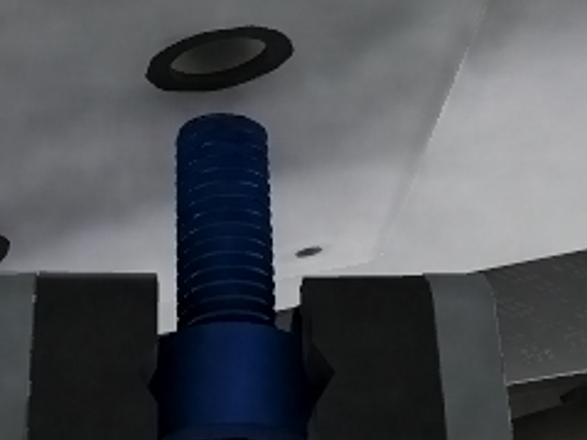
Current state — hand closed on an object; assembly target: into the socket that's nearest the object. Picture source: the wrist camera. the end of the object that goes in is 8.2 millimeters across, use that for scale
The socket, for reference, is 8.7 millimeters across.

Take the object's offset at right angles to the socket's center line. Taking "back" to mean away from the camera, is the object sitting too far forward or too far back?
too far back

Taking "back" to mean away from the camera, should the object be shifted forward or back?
forward

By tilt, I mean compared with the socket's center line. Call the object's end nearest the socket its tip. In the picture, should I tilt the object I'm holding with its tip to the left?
Yes

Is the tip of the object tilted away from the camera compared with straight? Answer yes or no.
yes

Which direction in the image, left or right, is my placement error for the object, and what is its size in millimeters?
Left, 1.2 mm
